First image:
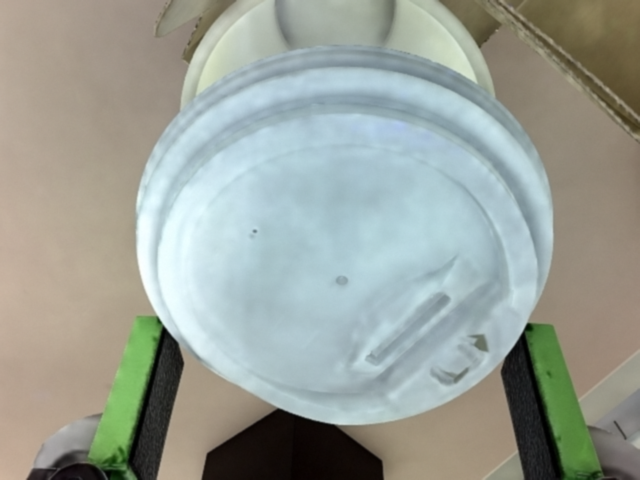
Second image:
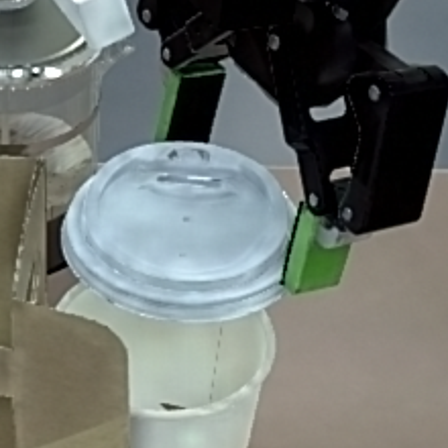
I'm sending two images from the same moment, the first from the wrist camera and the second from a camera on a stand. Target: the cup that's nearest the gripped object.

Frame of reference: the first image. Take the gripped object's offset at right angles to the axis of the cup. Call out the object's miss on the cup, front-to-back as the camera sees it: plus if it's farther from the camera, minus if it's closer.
+7.7 mm

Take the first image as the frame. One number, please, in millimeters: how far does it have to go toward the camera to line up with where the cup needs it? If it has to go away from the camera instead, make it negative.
+7.7 mm
